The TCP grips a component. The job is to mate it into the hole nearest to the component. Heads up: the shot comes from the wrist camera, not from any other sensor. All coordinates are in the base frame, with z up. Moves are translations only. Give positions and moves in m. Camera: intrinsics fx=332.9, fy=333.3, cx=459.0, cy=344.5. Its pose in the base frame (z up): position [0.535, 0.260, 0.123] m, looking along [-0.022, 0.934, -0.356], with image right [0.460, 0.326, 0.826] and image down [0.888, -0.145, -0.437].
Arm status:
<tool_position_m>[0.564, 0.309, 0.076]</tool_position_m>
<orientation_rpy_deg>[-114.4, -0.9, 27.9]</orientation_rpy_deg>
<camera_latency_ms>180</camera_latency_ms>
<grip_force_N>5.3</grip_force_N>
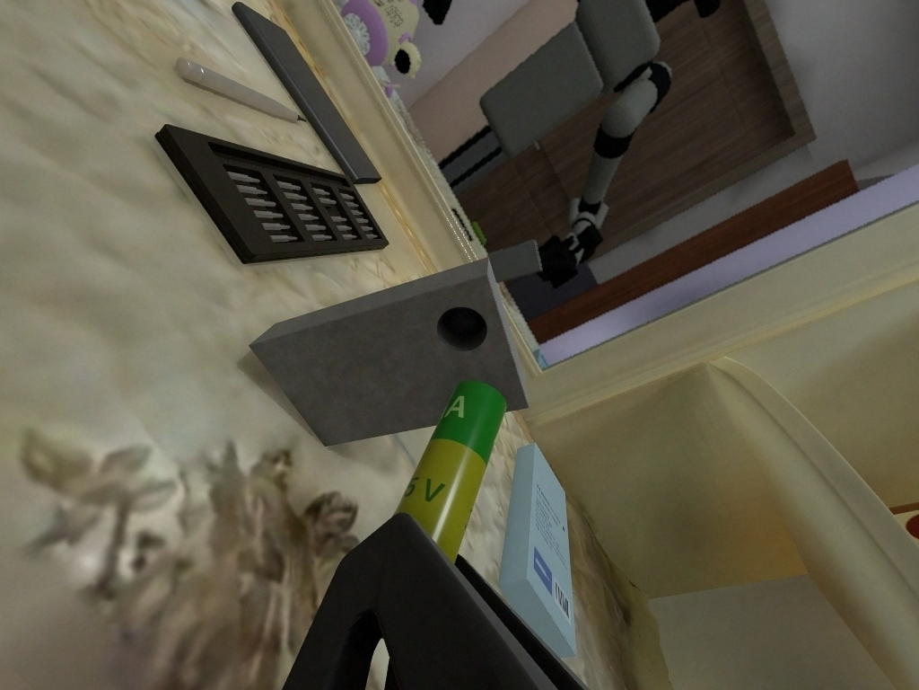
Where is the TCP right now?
[0.564, 0.309, 0.076]
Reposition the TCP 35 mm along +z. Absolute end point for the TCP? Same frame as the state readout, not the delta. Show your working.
Now at [0.564, 0.309, 0.076]
Move by [0.000, 0.000, 0.035]
x: 0.564 + 0.000 = 0.564
y: 0.309 + 0.000 = 0.309
z: 0.076 + 0.035 = 0.111
Final answer: [0.564, 0.309, 0.111]
